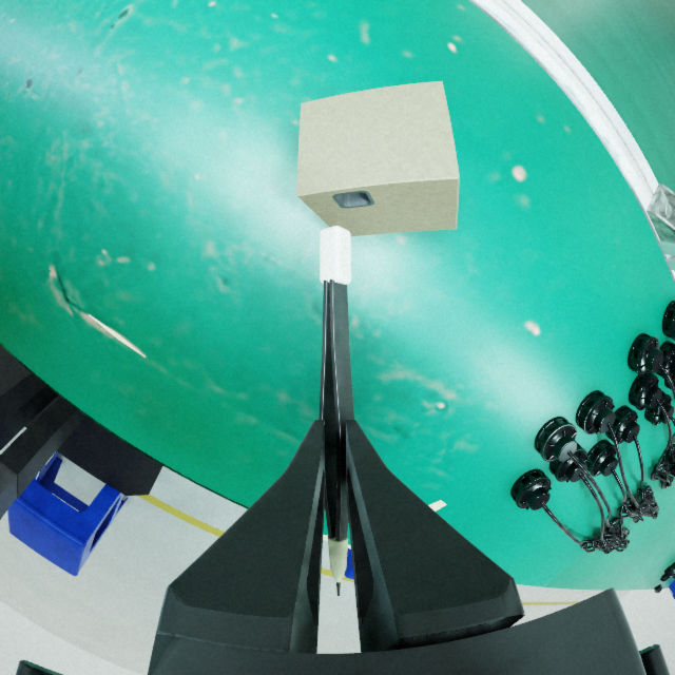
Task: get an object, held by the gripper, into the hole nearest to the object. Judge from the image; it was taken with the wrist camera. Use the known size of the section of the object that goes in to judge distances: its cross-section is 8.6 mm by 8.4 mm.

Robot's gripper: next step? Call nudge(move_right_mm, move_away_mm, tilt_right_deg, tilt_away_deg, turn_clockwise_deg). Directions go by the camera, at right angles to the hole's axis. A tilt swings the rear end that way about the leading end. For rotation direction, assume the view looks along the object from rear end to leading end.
nudge(6.5, 0.4, 0, -1, 18)

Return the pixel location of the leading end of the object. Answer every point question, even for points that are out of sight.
(335, 229)

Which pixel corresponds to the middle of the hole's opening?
(353, 199)

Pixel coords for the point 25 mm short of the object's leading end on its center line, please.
(335, 302)

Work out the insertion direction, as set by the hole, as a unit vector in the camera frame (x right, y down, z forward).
[0.00, -1.00, 0.03]

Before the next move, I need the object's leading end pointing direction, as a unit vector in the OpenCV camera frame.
[-0.01, -1.00, 0.02]

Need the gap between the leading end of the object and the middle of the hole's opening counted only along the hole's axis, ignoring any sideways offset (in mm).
11.2

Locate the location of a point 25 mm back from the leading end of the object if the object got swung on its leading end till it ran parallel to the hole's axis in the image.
(335, 302)
